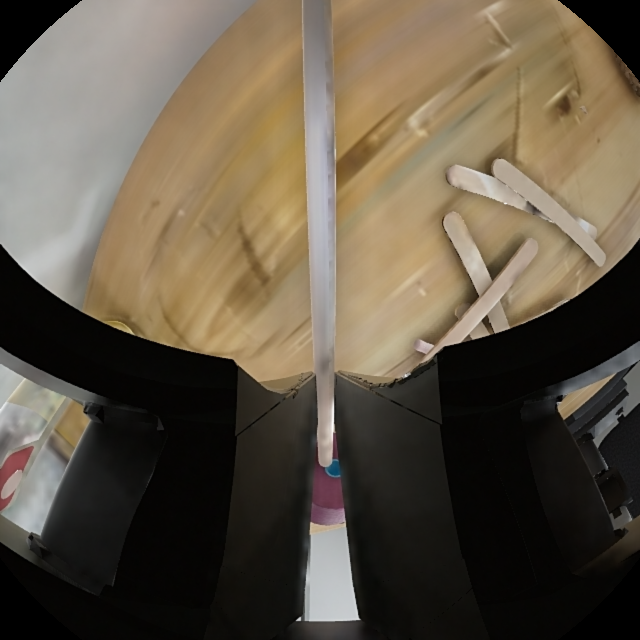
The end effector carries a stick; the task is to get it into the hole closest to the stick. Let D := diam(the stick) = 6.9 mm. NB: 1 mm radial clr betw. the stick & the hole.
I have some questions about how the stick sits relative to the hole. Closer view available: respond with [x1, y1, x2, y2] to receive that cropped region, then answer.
[290, 410, 390, 510]
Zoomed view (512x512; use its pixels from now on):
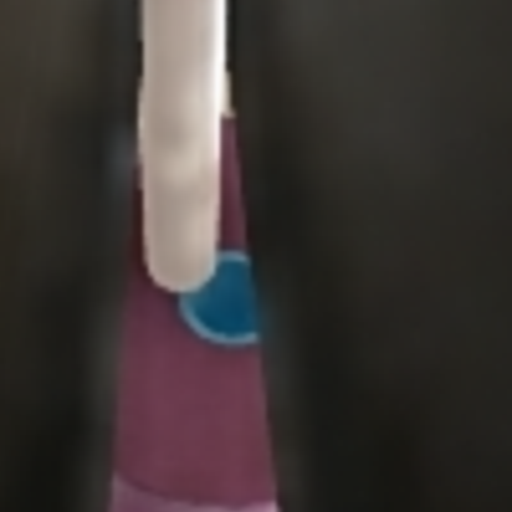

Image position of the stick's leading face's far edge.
(191, 235)

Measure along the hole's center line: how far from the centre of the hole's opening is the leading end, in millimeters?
2 mm

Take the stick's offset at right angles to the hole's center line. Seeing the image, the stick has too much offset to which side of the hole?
The left

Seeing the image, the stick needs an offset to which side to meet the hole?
The right

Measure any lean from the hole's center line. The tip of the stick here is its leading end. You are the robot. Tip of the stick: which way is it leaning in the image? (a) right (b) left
a

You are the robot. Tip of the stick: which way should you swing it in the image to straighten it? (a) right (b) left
b

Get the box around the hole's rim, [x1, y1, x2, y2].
[187, 260, 275, 336]

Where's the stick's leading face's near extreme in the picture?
(171, 291)

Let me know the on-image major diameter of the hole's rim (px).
88 px

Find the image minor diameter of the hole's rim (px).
75 px

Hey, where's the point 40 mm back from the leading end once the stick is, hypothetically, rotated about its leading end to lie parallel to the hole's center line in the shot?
(250, 36)

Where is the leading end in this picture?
(181, 263)

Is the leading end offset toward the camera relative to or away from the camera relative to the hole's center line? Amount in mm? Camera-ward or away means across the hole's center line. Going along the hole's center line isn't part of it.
away, 1 mm

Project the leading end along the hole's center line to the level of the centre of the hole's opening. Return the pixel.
(178, 273)

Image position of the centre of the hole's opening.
(231, 297)
